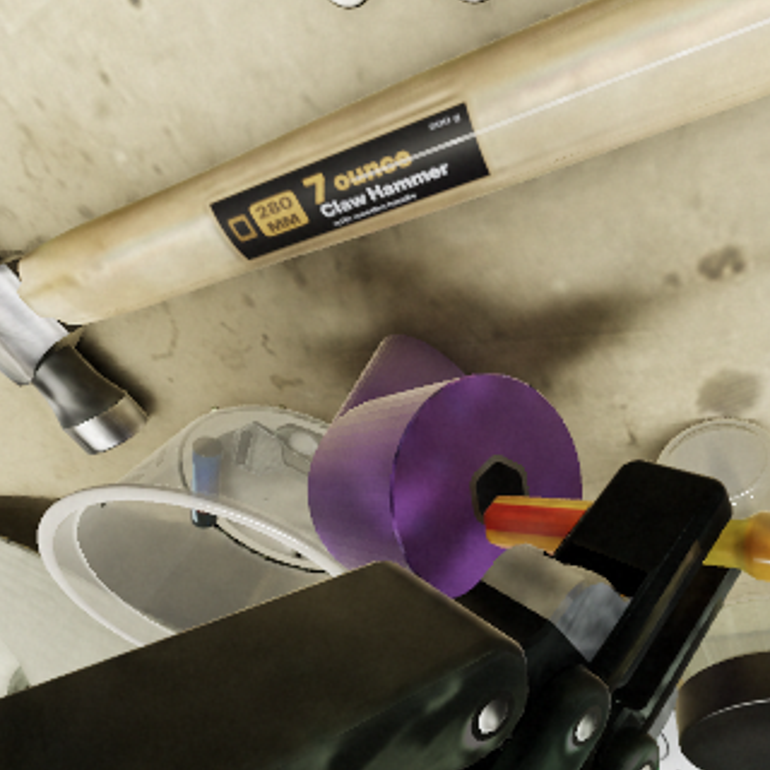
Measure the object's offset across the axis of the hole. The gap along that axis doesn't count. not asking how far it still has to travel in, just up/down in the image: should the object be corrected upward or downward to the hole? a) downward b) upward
b

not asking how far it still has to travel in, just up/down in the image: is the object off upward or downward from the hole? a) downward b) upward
a

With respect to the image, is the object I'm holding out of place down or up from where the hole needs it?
down

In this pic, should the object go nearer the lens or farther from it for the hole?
Farther

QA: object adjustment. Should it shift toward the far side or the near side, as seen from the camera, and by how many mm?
Far side, 1.8 mm

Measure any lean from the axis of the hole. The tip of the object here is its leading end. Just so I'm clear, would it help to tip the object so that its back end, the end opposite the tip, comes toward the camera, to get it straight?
Yes
